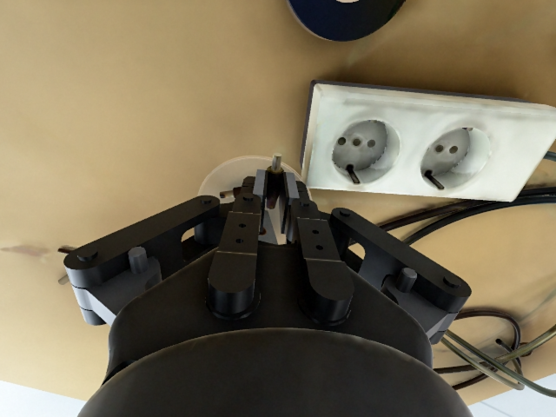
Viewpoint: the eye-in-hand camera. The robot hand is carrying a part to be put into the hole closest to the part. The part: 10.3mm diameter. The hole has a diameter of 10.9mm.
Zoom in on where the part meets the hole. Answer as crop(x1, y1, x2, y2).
crop(220, 130, 350, 260)
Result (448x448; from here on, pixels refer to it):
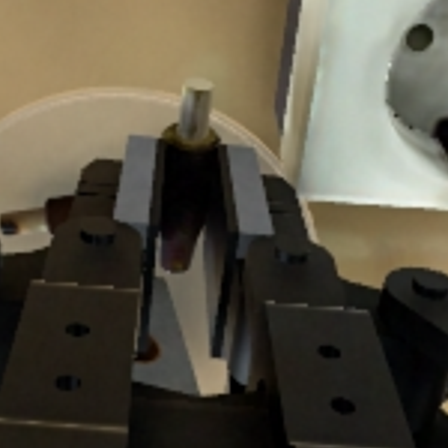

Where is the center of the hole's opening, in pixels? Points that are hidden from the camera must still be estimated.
(134, 344)

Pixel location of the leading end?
(174, 265)

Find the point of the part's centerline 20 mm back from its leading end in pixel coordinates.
(186, 176)

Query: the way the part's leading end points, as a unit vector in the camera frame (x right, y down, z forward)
[-0.12, 0.81, 0.58]

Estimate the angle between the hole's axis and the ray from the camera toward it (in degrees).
53.8

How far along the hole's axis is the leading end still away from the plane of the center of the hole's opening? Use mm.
26.1 mm

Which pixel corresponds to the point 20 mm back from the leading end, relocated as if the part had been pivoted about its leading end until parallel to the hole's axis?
(214, 179)

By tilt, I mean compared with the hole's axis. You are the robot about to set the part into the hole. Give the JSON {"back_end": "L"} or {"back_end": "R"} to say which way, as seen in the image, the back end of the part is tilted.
{"back_end": "L"}

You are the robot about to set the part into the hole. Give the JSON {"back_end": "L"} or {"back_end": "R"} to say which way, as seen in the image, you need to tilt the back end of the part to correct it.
{"back_end": "R"}

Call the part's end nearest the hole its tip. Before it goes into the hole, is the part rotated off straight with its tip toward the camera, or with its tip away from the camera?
It's rotated with its tip away from the camera.

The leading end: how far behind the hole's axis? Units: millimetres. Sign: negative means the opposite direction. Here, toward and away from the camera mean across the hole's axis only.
-7.0

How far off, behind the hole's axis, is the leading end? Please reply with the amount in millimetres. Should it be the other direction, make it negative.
-7.0
